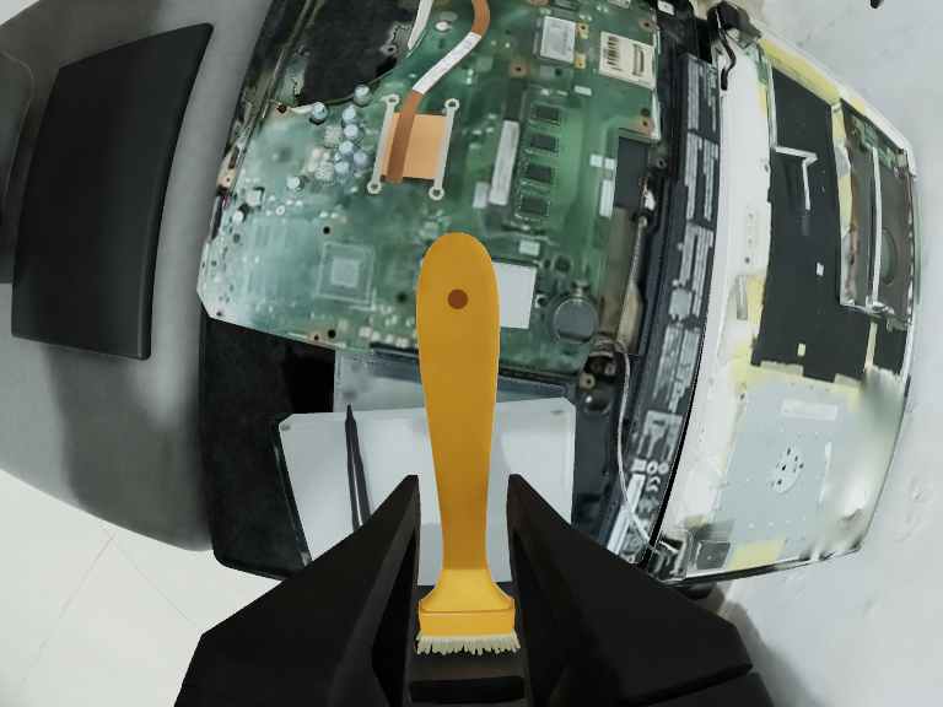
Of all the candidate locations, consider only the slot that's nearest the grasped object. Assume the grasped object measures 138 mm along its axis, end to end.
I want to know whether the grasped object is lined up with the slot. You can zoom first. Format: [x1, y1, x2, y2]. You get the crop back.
[260, 207, 760, 707]
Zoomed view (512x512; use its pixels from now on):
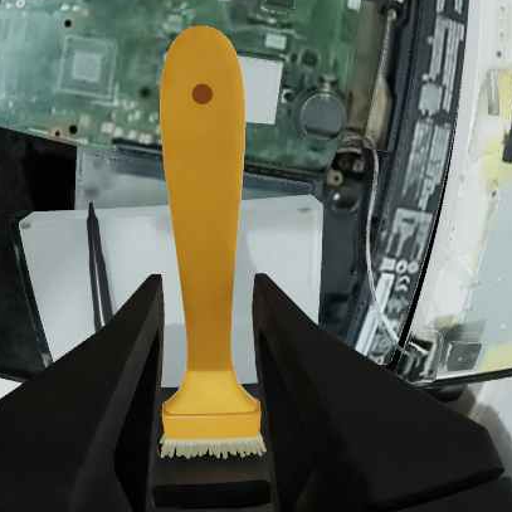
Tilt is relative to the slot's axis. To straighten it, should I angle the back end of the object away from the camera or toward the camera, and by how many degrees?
Away from the camera, 7.2 degrees
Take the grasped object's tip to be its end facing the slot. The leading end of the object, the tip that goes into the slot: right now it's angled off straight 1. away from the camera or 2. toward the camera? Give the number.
1
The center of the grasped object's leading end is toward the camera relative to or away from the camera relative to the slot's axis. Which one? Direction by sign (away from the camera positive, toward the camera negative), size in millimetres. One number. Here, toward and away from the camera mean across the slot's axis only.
-6.1
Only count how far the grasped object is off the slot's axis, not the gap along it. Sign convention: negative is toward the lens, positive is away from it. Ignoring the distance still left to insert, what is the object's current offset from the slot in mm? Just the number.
-6.1
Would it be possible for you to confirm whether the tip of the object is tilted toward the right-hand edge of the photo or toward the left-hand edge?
It is tilted toward the left-hand edge.
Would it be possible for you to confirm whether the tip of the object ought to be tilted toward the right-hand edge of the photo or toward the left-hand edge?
It ought to be tilted toward the right-hand edge.
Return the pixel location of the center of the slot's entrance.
(210, 445)
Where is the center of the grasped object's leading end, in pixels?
(213, 450)
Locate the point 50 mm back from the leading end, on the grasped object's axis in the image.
(209, 352)
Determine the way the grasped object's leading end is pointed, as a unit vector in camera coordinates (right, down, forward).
[0.01, 0.97, 0.24]
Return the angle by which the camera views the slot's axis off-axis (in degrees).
43.2°
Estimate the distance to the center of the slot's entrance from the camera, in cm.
17.1 cm
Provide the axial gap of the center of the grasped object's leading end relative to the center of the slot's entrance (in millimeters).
3.5 mm
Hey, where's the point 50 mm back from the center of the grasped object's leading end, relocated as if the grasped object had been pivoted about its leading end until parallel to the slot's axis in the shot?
(204, 340)
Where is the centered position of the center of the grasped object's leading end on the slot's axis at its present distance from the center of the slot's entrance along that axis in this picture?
(209, 439)
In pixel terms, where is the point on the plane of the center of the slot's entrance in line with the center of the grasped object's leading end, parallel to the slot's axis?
(213, 456)
